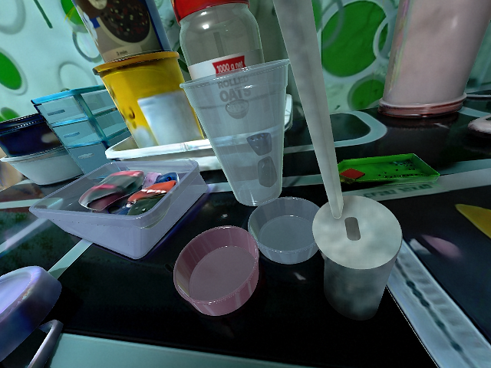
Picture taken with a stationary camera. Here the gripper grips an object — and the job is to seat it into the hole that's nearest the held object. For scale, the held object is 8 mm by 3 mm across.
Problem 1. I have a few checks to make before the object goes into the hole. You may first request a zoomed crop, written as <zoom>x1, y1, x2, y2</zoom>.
<zoom>270, 140, 380, 250</zoom>
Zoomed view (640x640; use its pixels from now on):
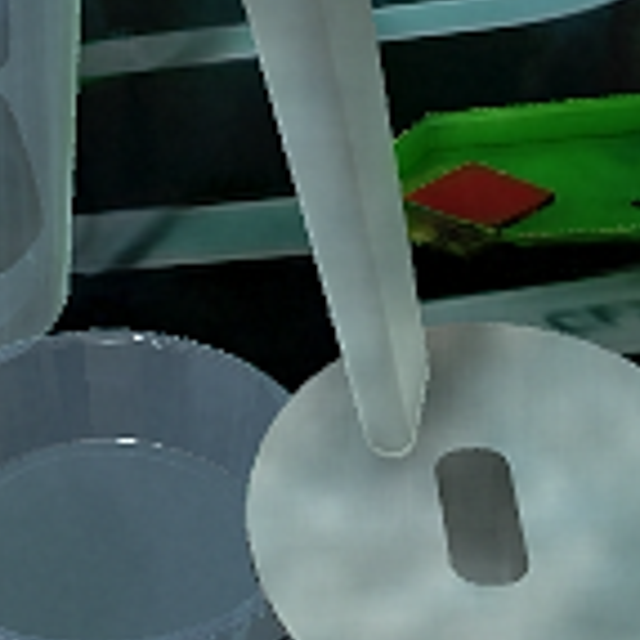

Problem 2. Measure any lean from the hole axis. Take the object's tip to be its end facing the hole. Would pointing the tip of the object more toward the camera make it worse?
No

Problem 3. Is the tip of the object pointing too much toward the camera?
No

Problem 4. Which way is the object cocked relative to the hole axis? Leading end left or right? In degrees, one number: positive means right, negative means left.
0.0

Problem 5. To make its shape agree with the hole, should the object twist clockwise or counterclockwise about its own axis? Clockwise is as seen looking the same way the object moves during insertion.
Counterclockwise

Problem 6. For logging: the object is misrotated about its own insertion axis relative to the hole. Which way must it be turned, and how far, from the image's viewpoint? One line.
counterclockwise 17.1 degrees

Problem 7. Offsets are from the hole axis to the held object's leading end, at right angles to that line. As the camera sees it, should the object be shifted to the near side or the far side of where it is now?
the near side

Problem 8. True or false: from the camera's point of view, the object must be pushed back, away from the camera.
False
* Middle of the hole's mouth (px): (480, 514)
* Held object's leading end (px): (398, 404)
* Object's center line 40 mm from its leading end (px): (316, 24)
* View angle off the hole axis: 22.6 degrees
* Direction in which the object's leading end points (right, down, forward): [0.45, 0.52, 0.73]
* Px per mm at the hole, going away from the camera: 14.8
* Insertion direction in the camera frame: [0.44, 0.56, 0.70]

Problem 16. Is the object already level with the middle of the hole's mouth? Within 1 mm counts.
Yes
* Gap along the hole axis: 0 mm
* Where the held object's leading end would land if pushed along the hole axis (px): (398, 407)
